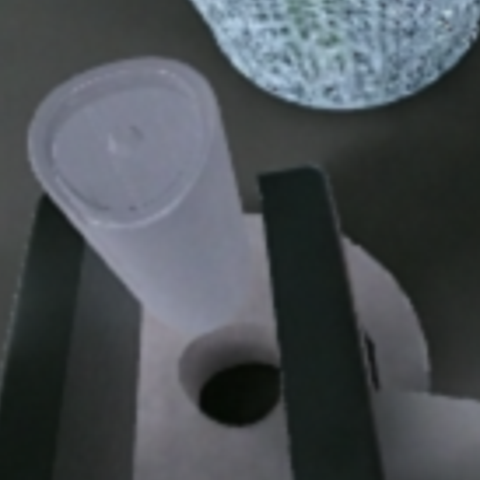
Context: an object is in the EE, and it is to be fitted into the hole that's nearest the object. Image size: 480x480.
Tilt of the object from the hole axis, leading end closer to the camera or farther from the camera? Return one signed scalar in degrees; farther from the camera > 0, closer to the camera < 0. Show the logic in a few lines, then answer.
If it were straight, the object would be seen about 28° from end-on
It's seen about 21° from end-on
Its rear end leans 28 - 21 = 7° closer to the camera, so its leading end points farther from the camera
Answer: 7
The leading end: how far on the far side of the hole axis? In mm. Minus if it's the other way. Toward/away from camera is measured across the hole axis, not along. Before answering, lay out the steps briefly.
Leading end at (193, 273), hole at (235, 372)
Gap along the axis ≈ 27.4 mm
Pushed straight in, it lands at (221, 347)
Its miss has a component of 27.6 px farther from the camera
Scale that way ≈ 5.78 px/mm
Offset = 27.6 / 5.78 = 4.8 mm
Answer: 4.8
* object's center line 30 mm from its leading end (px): (133, 159)
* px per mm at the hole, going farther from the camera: 5.9
